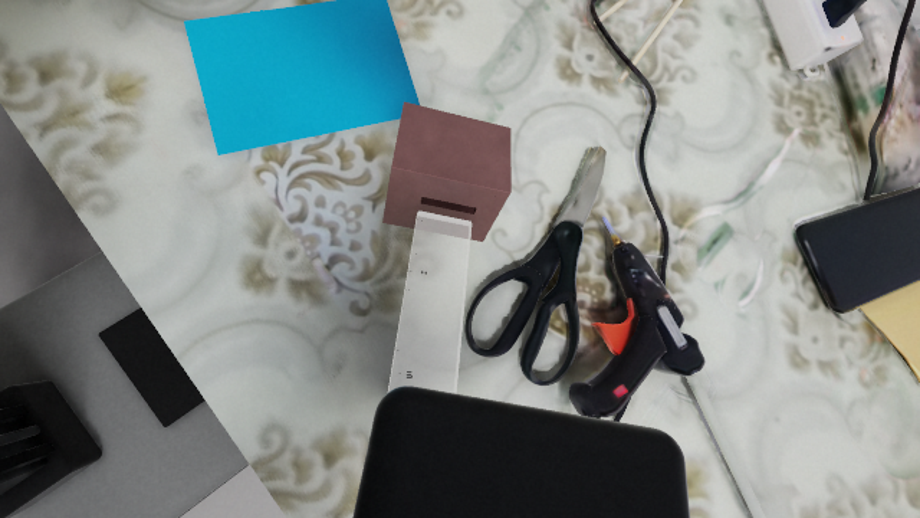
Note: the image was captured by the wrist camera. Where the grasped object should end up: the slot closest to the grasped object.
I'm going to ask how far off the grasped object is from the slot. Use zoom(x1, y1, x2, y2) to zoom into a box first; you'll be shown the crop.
zoom(280, 160, 540, 420)
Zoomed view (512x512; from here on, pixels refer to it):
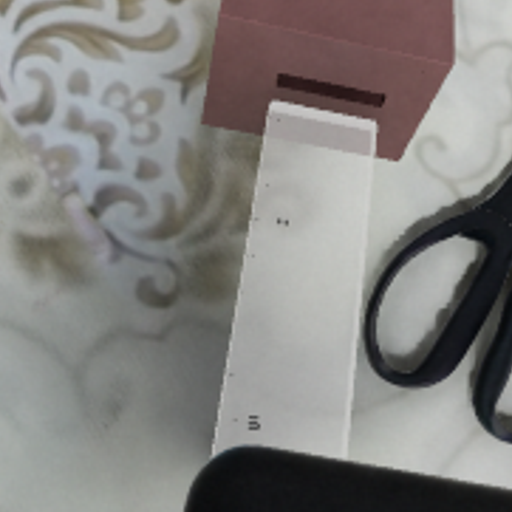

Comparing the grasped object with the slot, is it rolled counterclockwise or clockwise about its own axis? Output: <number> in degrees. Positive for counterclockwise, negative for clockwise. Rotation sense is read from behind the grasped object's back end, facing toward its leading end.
1

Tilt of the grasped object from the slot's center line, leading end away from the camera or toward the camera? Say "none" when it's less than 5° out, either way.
none

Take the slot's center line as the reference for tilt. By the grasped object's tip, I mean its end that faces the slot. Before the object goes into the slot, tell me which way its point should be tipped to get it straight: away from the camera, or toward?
Away

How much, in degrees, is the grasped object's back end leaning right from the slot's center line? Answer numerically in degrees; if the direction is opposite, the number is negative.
-1

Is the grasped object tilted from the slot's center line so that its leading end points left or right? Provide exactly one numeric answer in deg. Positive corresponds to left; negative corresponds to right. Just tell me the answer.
-1

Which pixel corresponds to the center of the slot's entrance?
[331, 90]

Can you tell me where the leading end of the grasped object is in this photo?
[323, 115]

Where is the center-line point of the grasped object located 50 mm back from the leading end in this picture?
[301, 282]

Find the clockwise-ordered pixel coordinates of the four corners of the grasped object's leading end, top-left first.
[271, 99], [378, 121], [373, 130], [268, 109]

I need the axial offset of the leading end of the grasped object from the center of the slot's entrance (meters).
0.0082 m

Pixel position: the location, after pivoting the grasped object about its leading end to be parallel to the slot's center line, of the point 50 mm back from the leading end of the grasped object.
[307, 278]

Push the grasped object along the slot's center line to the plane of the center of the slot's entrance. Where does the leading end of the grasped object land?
[325, 91]

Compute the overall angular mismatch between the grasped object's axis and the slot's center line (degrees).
4°
